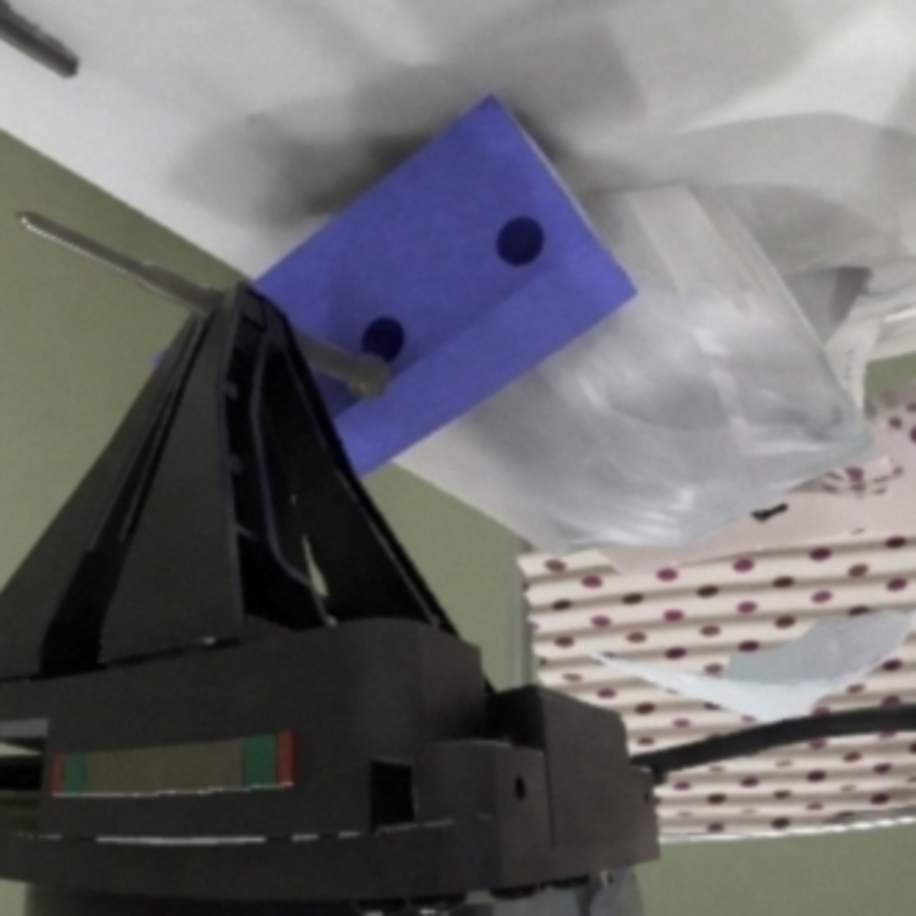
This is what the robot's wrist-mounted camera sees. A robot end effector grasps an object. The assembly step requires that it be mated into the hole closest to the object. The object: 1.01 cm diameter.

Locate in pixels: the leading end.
x=371, y=378
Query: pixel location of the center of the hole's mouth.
x=382, y=340
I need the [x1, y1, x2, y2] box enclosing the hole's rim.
[361, 316, 404, 364]
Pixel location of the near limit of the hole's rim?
x=402, y=348
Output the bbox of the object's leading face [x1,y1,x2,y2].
[352, 357, 391, 400]
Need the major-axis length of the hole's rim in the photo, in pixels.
50 px
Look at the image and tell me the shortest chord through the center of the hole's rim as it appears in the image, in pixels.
41 px
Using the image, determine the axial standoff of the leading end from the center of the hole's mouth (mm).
1.3 mm
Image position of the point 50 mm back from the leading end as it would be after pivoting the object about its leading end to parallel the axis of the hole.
x=234, y=321
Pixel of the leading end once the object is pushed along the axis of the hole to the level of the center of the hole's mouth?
x=374, y=379
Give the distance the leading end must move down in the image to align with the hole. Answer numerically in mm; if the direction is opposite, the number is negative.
-8.9
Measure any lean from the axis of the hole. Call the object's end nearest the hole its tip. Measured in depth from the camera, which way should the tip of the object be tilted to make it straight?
Away from the camera
